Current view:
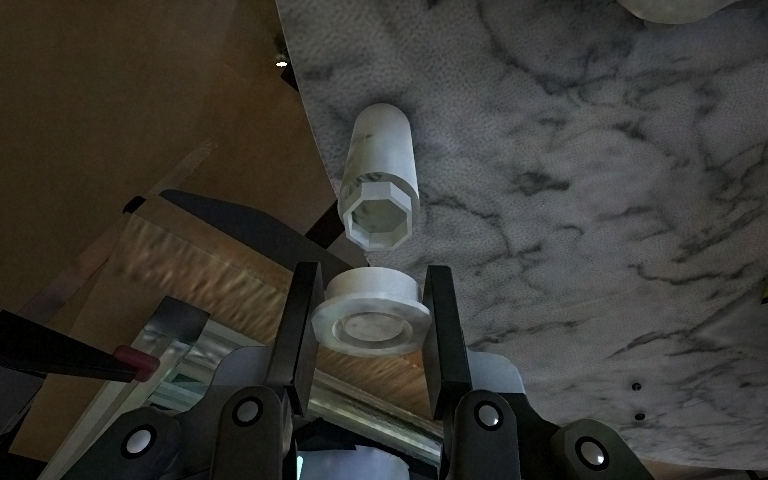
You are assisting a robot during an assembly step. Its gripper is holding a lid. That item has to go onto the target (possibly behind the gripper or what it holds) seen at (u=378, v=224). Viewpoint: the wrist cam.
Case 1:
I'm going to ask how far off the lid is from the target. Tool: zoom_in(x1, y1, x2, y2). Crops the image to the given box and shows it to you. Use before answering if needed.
zoom_in(230, 150, 460, 380)
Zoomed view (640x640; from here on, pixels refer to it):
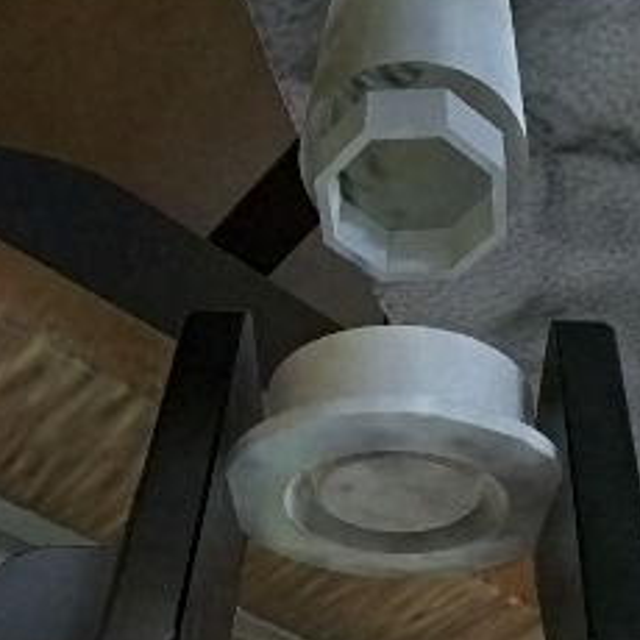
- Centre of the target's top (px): (412, 208)
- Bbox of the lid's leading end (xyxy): [268, 323, 532, 466]
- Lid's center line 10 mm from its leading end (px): (397, 487)
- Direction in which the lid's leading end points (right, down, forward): [0.01, -0.76, 0.65]
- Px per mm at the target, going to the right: 8.7
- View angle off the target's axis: 36°
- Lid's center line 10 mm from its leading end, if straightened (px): (397, 476)
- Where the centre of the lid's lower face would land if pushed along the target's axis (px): (405, 290)
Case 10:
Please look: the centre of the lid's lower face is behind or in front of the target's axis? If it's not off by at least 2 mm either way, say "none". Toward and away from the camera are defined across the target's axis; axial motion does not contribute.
Behind
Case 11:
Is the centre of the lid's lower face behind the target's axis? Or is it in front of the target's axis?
Behind
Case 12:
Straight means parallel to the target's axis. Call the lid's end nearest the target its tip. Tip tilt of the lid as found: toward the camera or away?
As found, the tip is tilted 11° toward the camera.
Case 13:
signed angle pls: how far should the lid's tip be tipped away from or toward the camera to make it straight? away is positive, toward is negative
+11°
